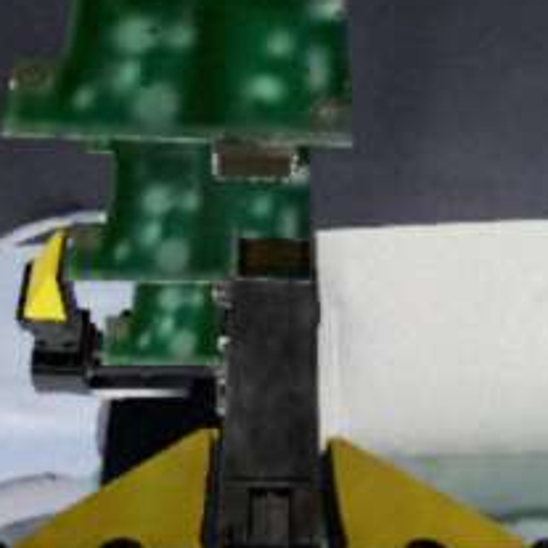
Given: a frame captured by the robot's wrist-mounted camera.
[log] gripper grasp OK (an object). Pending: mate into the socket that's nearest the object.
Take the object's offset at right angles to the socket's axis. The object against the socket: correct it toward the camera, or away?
away

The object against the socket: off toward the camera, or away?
toward the camera

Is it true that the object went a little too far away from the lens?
No

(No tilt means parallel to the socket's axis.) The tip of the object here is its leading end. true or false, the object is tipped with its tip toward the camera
false

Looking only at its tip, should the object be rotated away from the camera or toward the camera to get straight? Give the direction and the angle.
Toward the camera, 5.5°

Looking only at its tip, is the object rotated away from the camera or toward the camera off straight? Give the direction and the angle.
Away from the camera, 5.5°

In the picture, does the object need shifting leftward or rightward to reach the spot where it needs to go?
It needs shifting leftward.

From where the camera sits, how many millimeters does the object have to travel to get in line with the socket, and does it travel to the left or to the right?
3.6 mm, to the left
